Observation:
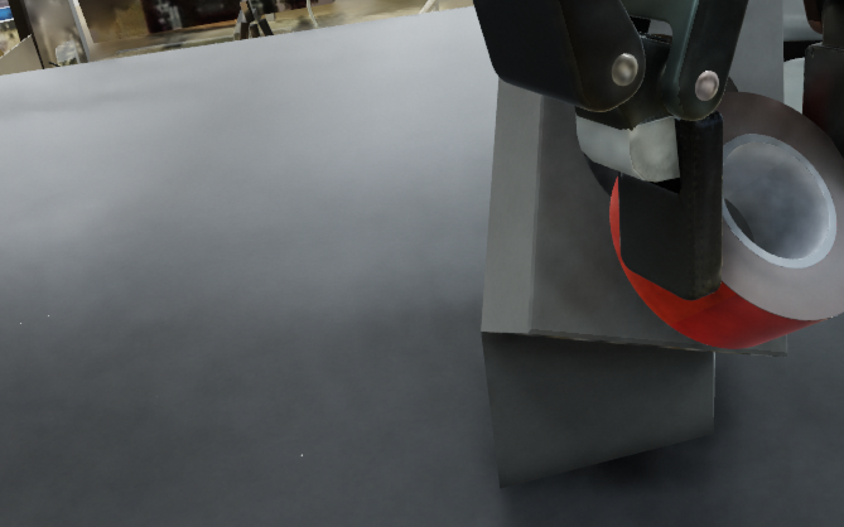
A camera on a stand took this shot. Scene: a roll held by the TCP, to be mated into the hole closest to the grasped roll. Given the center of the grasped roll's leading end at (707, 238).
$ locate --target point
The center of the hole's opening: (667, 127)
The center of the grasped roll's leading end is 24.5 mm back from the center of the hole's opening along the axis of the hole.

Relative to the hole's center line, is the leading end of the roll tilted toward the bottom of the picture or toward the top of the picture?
Down
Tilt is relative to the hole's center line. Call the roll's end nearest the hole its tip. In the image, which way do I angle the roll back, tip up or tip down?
Tip up
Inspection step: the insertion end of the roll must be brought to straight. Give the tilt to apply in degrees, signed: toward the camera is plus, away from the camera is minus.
-6°
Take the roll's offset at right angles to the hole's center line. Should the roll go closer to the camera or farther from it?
Farther
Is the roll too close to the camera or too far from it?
Too close
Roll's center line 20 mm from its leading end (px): (762, 206)
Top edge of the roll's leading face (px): (660, 141)
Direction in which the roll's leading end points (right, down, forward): [-0.32, 0.45, 0.84]
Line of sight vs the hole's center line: 34°
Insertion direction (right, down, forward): [-0.30, 0.20, 0.93]
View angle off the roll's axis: 41°
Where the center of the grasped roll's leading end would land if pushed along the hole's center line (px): (652, 246)
